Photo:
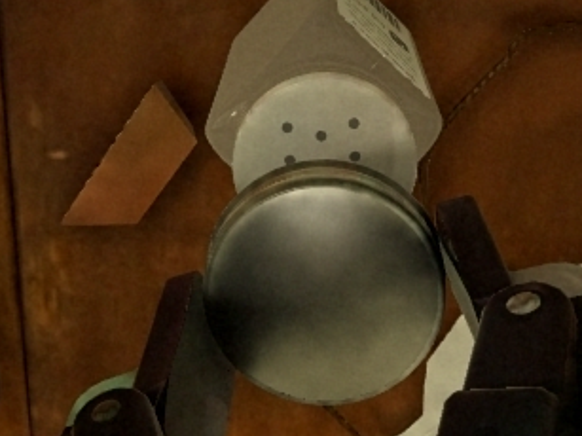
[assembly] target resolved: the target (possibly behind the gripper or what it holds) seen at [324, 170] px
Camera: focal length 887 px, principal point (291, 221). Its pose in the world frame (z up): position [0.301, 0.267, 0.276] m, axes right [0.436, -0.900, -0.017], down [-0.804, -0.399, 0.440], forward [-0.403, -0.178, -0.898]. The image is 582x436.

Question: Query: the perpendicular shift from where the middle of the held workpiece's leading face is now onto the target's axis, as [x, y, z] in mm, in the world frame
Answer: [9.0, 4.1, 0.0]
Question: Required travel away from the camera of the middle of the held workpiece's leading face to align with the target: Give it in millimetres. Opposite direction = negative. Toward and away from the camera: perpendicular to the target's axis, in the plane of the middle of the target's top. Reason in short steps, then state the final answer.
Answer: Leading end at (324, 275), target at (324, 170)
Gap along the axis ≈ 27.0 mm
Pushed straight on, it lands at (322, 212)
Its miss has a component of 42.6 px away from the camera
Scale that way ≈ 4.32 px/mm
Offset = 42.6 / 4.32 = 9.9 mm
Answer: -9.9
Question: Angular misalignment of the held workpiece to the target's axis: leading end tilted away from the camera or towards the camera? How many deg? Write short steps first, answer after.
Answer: Leading end at (324, 275)
10 mm back along its center line: (322, 295)
If it were straight, that would be at (325, 303)
The difference has a component of 7.0 px towards the camera
At about 4.88 px/mm, that's 7.0 / 4.88 = 1.4 mm
Its back end leans asin(1.4 / 10) = 8° that way, so its leading end points away from the camera
Answer: 8 degrees away
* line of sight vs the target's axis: 23 degrees
